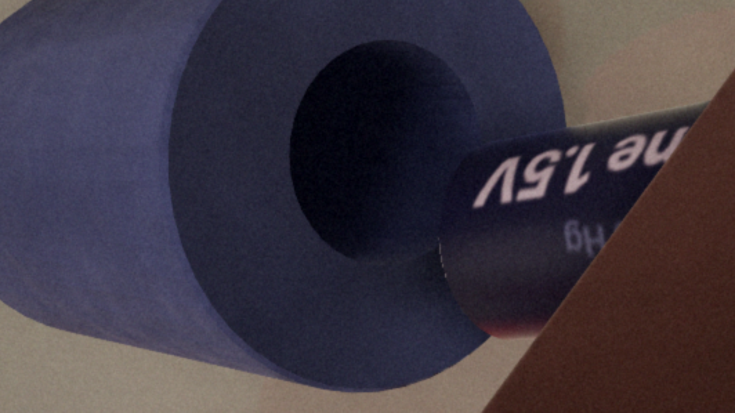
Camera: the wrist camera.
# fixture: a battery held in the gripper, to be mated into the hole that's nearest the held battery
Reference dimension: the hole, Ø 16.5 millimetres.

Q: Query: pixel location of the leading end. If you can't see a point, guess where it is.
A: (505, 239)

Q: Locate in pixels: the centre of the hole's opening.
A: (391, 151)

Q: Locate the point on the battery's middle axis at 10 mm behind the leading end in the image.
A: (614, 225)

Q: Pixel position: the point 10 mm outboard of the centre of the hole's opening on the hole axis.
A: (471, 150)

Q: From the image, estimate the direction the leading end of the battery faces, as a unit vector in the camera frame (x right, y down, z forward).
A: [-0.80, 0.19, 0.57]

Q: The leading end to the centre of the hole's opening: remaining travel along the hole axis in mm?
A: 8 mm

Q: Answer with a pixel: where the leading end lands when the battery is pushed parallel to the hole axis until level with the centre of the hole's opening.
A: (441, 235)

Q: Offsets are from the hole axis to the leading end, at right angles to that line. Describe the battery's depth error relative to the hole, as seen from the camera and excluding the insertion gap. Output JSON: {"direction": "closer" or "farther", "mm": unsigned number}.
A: {"direction": "farther", "mm": 5}

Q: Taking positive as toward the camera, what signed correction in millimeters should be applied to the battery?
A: +5 mm

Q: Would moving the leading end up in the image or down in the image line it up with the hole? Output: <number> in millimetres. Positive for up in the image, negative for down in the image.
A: 6

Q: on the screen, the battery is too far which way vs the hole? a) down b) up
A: a

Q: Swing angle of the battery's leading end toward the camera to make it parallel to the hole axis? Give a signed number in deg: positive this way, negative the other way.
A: -9
